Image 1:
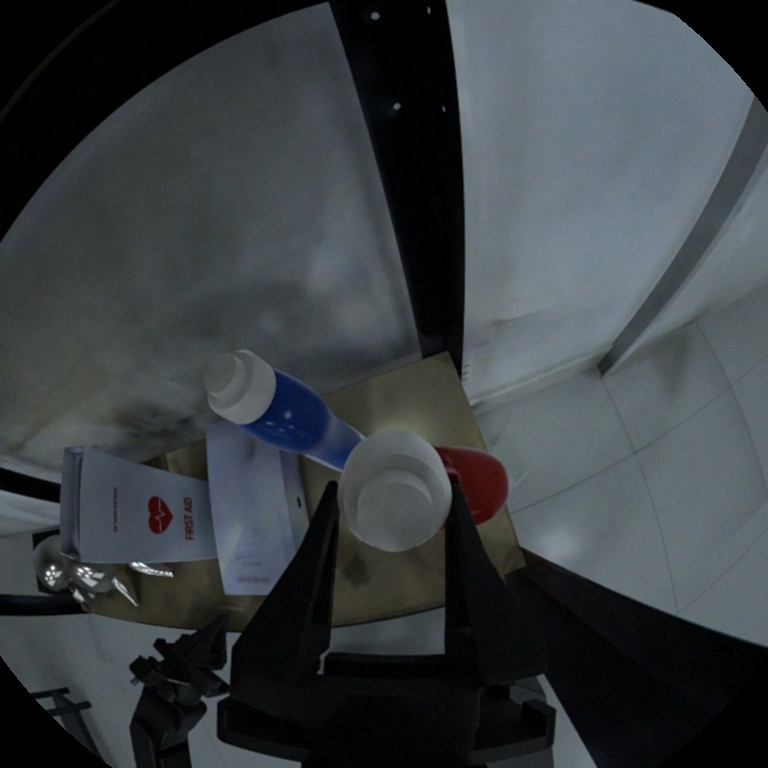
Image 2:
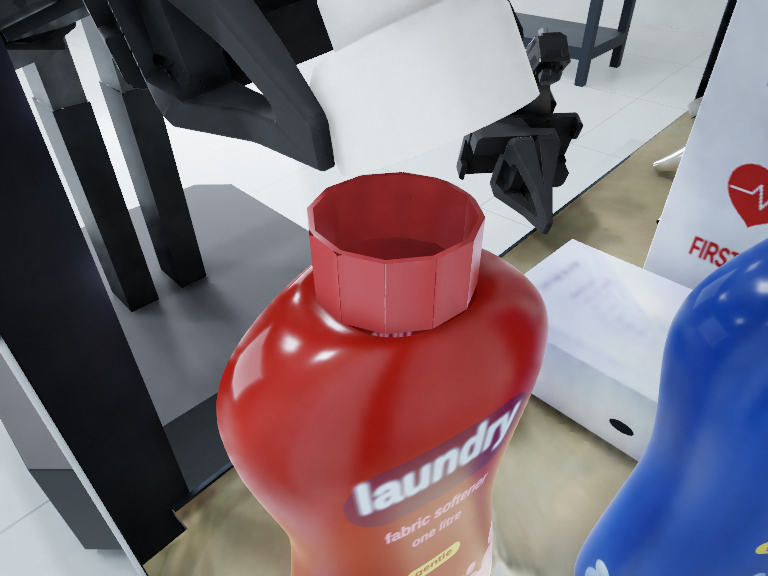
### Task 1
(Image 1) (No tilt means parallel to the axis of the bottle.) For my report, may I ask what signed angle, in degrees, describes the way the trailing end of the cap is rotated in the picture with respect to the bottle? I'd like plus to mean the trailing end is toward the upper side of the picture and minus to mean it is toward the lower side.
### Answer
-27°

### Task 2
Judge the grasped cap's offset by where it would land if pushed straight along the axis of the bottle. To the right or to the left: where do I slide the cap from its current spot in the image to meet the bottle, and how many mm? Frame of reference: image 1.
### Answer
To the right, 11 mm

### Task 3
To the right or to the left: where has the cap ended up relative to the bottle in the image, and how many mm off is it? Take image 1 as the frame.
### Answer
To the left, 11 mm

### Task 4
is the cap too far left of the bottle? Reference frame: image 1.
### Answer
yes

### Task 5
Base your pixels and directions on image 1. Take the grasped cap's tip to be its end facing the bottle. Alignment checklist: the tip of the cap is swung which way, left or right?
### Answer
left

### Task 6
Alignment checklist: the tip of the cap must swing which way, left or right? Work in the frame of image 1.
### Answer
right
